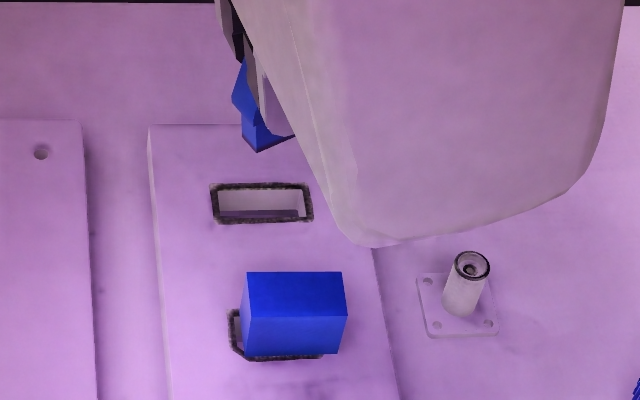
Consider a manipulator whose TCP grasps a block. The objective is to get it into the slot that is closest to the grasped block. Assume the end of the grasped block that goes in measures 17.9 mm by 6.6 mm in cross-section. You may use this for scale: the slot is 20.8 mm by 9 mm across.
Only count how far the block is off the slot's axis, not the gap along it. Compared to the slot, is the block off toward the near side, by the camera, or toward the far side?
Toward the near side, 3.0 mm.
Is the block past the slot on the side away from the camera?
No
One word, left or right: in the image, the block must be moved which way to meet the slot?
left
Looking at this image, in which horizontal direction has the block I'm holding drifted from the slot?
To the right.
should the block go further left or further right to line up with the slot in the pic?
further left
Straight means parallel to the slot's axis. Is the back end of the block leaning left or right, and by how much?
Left, 10°
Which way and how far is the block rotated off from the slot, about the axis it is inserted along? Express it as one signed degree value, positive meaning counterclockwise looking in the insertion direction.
+24°
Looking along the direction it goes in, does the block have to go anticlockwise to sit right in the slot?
No
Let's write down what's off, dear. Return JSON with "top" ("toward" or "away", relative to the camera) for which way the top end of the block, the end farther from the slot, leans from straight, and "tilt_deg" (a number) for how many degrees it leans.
{"top": "away", "tilt_deg": 5}
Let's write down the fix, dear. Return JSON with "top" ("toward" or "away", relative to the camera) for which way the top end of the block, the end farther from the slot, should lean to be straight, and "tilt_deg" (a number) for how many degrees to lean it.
{"top": "toward", "tilt_deg": 5}
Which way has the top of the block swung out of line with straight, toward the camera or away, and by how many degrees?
Away from the camera, 5°
